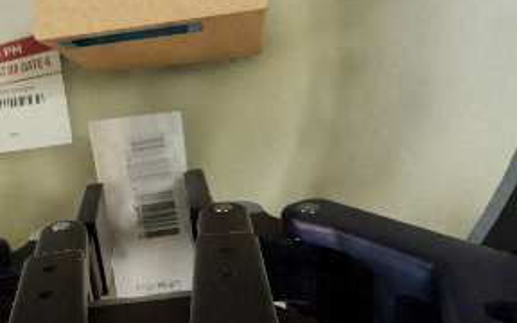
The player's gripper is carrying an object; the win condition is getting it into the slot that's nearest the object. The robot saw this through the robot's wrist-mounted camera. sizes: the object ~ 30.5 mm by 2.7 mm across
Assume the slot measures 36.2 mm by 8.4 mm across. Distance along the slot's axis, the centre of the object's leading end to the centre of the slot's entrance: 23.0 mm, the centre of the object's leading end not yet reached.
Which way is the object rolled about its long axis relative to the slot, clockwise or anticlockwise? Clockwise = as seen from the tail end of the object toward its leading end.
clockwise

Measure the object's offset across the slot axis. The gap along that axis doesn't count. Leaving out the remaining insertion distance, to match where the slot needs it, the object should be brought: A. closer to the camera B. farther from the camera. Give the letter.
A

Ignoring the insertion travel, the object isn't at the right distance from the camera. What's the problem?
It's too far from the camera.

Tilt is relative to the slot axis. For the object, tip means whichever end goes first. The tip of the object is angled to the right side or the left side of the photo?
It is angled to the left side.

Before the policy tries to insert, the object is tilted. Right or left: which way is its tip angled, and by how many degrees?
Left, 3.8 degrees

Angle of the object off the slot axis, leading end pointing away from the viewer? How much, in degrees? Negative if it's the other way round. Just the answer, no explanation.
-5.9

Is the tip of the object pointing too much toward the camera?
Yes

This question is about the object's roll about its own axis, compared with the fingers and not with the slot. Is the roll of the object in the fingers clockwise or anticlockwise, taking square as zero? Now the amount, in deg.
anticlockwise, 1.8 degrees

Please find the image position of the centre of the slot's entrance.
[129, 36]

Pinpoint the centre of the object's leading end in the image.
[133, 115]

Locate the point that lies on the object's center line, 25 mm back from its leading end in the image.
[143, 190]

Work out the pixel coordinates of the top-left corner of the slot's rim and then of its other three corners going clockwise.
[68, 40], [187, 24], [190, 32], [78, 47]

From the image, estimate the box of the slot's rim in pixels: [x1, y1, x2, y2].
[68, 24, 190, 47]

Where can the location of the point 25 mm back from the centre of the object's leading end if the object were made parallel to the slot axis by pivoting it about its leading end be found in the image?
[138, 191]

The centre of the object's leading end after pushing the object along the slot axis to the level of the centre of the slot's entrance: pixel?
[130, 44]
